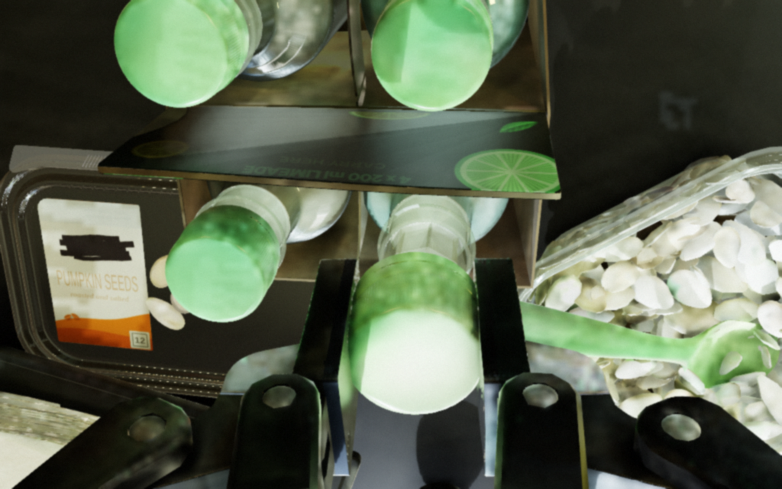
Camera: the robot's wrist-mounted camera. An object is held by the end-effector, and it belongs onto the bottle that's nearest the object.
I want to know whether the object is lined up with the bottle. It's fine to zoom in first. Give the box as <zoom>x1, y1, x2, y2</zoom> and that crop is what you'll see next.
<zoom>250, 30, 650, 430</zoom>
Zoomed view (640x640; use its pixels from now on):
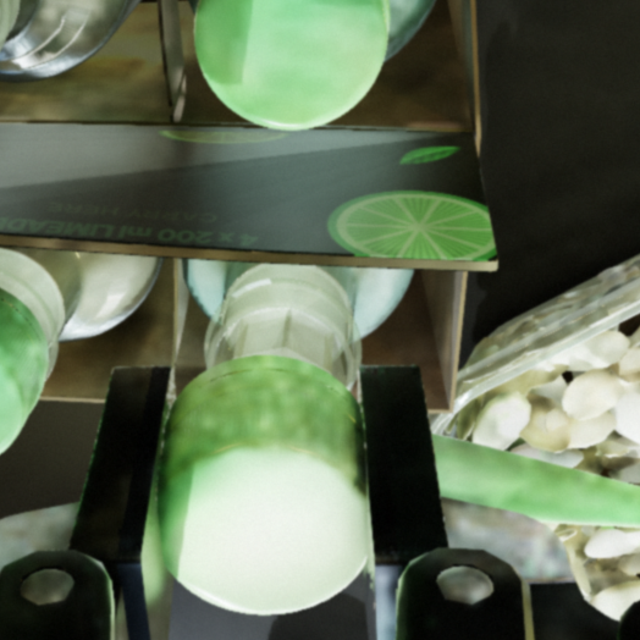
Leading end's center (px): (266, 442)
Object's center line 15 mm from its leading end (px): (264, 518)
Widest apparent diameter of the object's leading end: 204 px
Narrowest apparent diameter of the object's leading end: 168 px
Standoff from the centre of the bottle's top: 33 mm
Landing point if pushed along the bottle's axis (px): (281, 327)

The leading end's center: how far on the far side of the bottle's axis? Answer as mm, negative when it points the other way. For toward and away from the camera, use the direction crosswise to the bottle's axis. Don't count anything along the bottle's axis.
-13

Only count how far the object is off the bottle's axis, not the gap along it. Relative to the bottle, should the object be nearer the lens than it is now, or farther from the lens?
Farther

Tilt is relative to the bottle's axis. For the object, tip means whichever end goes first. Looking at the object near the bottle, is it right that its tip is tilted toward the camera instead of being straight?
Yes

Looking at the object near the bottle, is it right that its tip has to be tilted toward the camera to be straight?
No

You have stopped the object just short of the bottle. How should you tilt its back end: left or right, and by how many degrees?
Left, 4°

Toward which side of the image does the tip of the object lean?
Left
